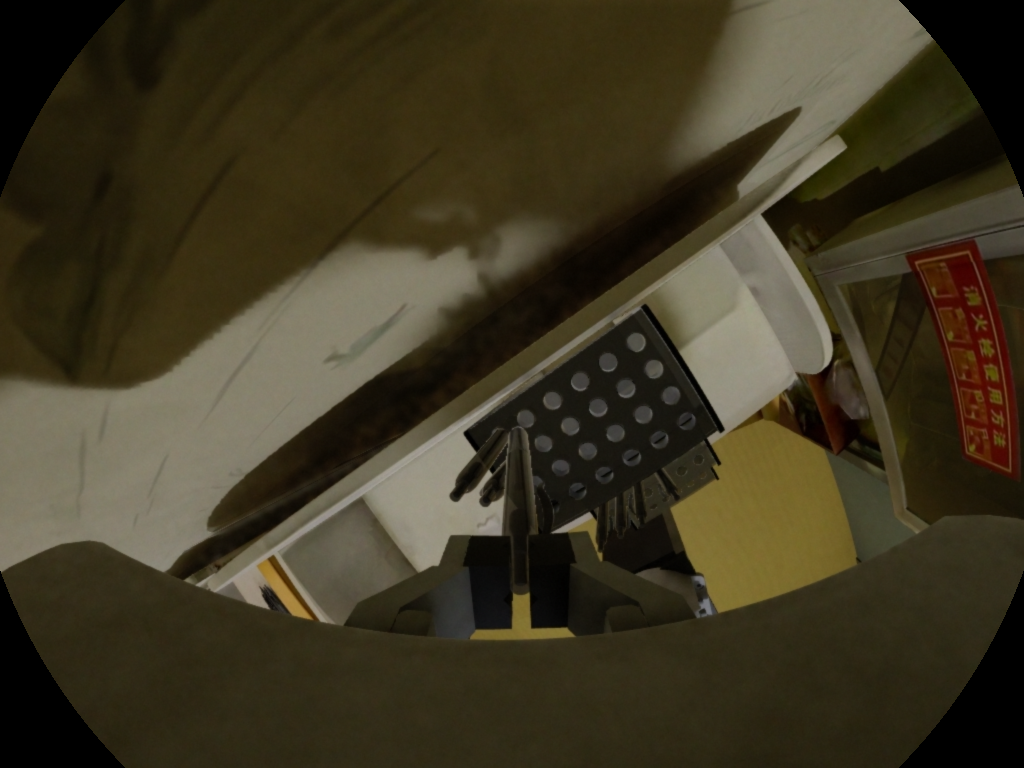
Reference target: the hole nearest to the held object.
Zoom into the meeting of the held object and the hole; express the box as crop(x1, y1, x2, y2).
crop(470, 390, 570, 490)
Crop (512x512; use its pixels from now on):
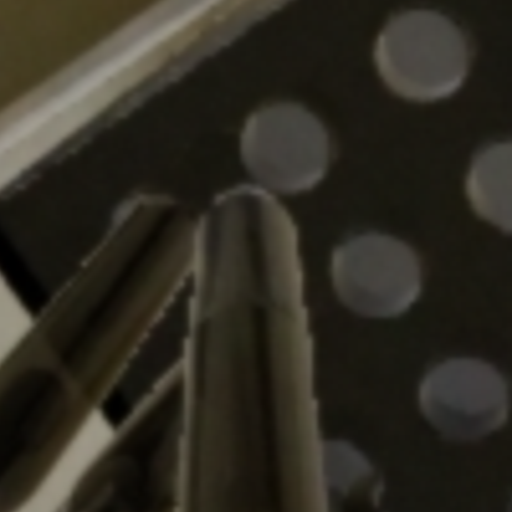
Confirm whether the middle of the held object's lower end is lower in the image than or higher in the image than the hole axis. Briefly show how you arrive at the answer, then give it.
Leading end at (245, 199), hole at (284, 148)
Gap along the axis ≈ 15.7 mm
Pushed straight in, it lands at (272, 168)
Its miss has a component of 20.0 px toward the bottom of the picture
Scale that way ≈ 8.03 px/mm
Offset = 20.0 / 8.03 = 2.5 mm
=> lower
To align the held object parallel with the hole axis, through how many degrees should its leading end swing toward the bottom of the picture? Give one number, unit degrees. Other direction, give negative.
1
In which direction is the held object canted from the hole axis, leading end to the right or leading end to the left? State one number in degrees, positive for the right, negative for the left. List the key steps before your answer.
Leading end at (245, 199)
50 mm back along its center line: (248, 343)
If it were straight, that would be at (128, 333)
The difference has a component of 116.6 px to the right
At about 11.0 px/mm, that's 116.6 / 11.0 = 10.6 mm
Its back end leans asin(10.6 / 50) = 12° that way, so its leading end points to the left
=> -12
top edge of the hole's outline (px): (284, 104)
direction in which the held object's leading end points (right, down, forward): [0.01, -0.14, 0.99]
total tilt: 12 deg
